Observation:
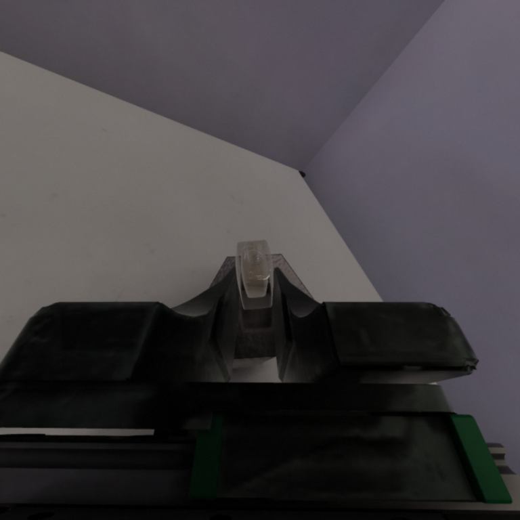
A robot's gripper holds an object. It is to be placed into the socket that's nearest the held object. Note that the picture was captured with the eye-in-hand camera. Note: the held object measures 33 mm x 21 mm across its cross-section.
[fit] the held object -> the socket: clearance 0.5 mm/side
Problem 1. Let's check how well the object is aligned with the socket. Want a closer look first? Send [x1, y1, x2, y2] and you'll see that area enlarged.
[210, 230, 330, 350]
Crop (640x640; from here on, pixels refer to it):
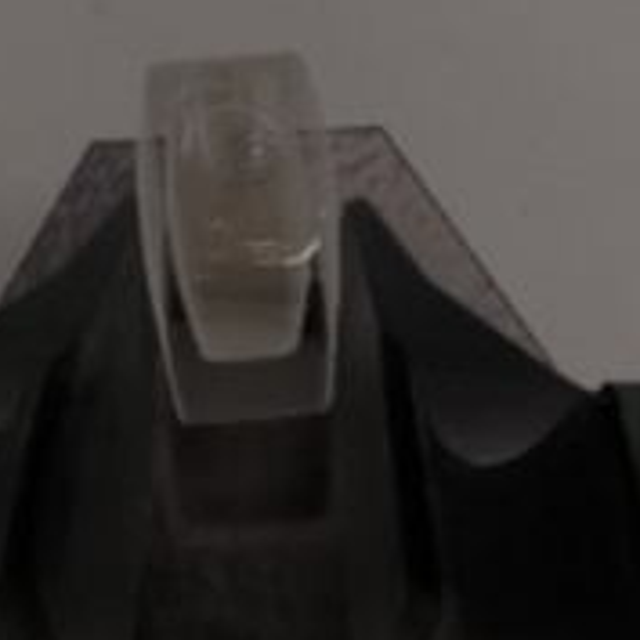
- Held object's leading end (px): (244, 302)
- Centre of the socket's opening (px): (250, 387)
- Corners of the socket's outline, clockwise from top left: (163, 266), (323, 257), (343, 516), (171, 527)
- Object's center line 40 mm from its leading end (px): (231, 129)
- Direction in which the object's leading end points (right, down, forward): [0.02, 0.54, 0.84]
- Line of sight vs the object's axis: 26°

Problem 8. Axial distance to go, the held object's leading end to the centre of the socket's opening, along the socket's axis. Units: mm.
Can't tell exactly when looking along the axis: about 0 to 13 mm. A look from the side would help.
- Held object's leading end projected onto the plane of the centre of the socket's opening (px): (244, 308)
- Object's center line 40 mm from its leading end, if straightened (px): (241, 227)

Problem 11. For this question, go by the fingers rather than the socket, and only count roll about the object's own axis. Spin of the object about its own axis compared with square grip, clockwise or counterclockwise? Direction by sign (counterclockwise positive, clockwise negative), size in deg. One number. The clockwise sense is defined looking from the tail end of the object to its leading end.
6

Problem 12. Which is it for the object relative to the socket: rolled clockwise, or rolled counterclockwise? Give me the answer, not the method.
Counterclockwise

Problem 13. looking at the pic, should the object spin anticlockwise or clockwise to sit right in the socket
clockwise

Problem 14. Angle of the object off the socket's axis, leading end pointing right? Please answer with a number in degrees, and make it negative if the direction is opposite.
2

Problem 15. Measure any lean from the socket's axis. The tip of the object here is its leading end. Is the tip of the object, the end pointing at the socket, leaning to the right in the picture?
Yes

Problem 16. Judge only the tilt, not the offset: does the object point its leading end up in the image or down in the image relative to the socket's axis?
Down

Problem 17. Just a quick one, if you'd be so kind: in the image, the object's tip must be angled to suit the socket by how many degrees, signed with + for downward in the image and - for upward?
-15°

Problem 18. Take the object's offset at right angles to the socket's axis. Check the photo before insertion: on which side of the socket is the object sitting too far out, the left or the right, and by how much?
The left, 0.8 mm

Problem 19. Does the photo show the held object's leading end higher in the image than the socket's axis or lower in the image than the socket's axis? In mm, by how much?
Higher, 10.5 mm

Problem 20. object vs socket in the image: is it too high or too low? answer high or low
high
